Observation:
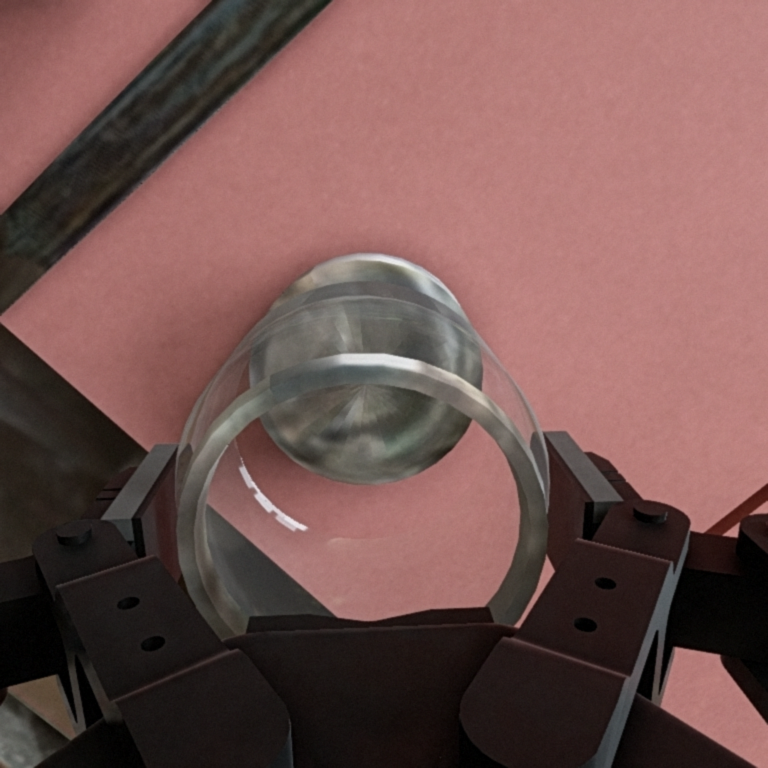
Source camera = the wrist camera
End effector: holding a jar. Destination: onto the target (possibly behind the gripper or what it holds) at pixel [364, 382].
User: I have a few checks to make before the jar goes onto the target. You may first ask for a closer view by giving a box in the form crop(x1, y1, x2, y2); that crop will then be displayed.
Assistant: crop(100, 180, 510, 590)
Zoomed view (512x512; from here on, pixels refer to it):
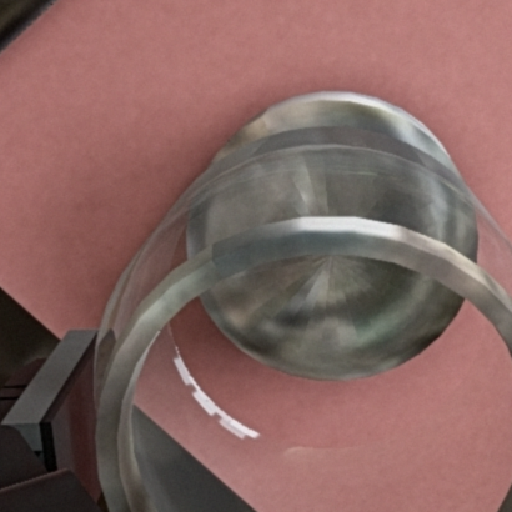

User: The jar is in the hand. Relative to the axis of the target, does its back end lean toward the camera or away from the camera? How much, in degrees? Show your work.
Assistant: Leading end at [329, 304]
50 mm back along its center line: [329, 412]
If it were straight, that would be at [320, 414]
The difference has a component of 2.4 px toward the camera
At about 5.84 px/mm, that's 2.4 / 5.84 = 0.4 mm
Its back end leans asin(0.4 / 50) = 0° that way
Final answer: 0 deg

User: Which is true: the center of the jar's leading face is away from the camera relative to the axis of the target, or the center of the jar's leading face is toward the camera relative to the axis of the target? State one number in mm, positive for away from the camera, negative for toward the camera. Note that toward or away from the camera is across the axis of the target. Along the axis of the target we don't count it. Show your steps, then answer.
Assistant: Leading end at [329, 304], target at [330, 253]
Gap along the axis ≈ 21.0 mm
Pushed straight on, it lands at [331, 273]
Its miss has a component of 20.2 px away from the camera
Scale that way ≈ 4.08 px/mm
Offset = 20.2 / 4.08 = 5.0 mm
Final answer: 5.0

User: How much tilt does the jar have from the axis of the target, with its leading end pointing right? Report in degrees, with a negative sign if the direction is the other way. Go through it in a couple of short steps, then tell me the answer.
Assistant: Leading end at [329, 304]
50 mm back along its center line: [329, 412]
If it were straight, that would be at [320, 414]
The difference has a component of 8.3 px right
At about 6.45 px/mm, that's 8.3 / 6.45 = 1.3 mm
Its back end leans asin(1.3 / 50) = 1° that way, so its leading end points left
Final answer: -1

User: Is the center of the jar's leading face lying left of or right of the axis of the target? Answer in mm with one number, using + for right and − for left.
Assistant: 0.6

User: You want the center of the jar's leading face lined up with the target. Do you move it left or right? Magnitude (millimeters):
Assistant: Left, 0.6 mm

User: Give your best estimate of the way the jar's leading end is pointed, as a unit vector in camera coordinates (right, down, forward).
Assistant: [-0.03, -0.28, 0.96]

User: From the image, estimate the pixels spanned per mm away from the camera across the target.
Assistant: 4.1

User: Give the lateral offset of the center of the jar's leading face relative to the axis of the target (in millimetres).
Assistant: 5.0 mm
